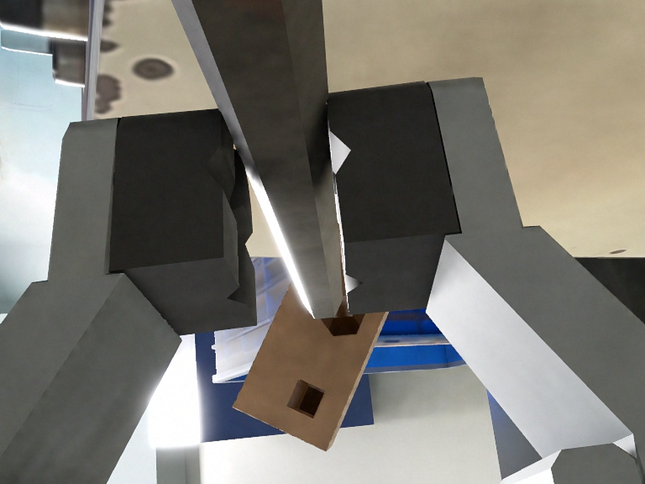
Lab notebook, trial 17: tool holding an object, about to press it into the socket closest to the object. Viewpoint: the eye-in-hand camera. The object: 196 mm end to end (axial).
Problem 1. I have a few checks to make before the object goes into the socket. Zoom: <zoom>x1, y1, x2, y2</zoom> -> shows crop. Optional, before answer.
<zoom>230, 250, 370, 390</zoom>
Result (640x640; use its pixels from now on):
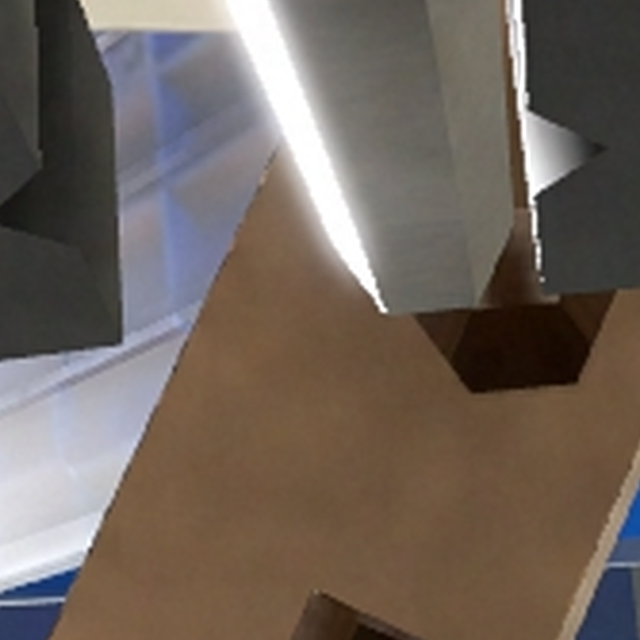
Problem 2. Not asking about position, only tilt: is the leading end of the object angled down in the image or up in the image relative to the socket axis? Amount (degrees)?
Up, 1°
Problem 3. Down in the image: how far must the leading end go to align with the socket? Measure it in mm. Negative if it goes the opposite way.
2
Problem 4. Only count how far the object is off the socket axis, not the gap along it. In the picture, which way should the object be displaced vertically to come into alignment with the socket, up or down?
Down
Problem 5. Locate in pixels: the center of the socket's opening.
(512, 299)
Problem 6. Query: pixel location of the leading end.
(424, 232)
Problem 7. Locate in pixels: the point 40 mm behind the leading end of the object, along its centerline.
(385, 76)
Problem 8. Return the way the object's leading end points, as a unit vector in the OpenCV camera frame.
[0.04, 0.26, 0.97]
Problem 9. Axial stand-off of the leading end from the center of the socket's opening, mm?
Unclear from nearly end-on: about 7 to 26 mm. A side view would help.
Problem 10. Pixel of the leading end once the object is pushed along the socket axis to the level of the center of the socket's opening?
(436, 273)
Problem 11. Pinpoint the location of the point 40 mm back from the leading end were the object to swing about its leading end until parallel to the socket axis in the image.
(374, 63)
